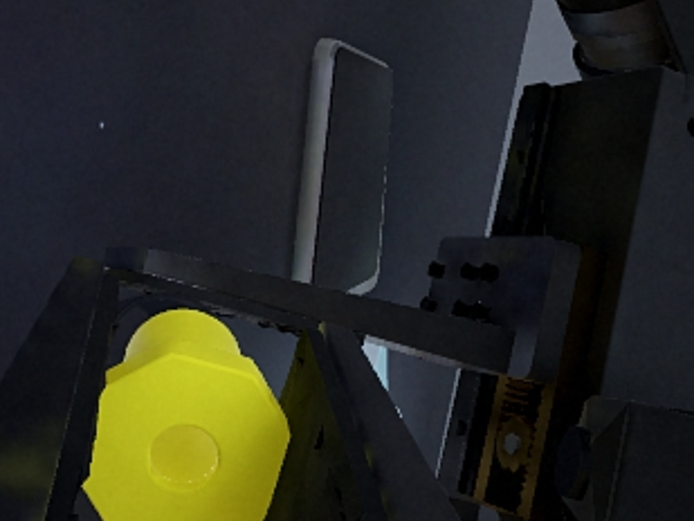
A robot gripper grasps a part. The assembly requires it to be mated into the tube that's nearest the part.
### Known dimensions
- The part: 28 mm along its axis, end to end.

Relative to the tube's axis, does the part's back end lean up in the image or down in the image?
down
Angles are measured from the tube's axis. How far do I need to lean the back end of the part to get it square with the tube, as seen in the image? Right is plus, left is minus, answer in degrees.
5°
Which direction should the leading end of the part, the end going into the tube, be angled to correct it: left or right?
left
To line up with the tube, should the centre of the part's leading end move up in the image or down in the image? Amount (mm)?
up, 0.6 mm
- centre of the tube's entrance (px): [166, 357]
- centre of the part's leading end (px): [182, 363]
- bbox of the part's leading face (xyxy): [124, 308, 240, 418]
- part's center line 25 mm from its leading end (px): [183, 445]
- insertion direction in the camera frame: [-0.12, 0.13, 0.99]
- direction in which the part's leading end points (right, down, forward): [-0.02, -0.20, 0.98]
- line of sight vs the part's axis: 21°
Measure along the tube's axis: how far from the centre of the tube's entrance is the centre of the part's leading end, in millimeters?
Can't tell exactly from nearly end-on: about 0 to 8 mm. A look from the side would help.
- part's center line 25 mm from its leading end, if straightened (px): [205, 374]
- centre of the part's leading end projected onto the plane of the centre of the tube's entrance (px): [178, 361]
